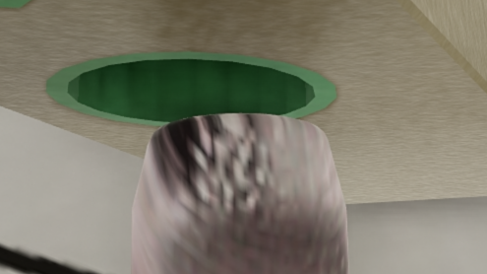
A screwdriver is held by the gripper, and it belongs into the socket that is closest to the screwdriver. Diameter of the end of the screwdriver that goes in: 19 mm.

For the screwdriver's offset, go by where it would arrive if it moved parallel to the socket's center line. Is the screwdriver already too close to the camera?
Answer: Yes

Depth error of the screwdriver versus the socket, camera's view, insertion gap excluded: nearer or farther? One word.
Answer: nearer

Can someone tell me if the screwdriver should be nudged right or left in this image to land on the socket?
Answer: It should be nudged left.

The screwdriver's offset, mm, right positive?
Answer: 4 mm
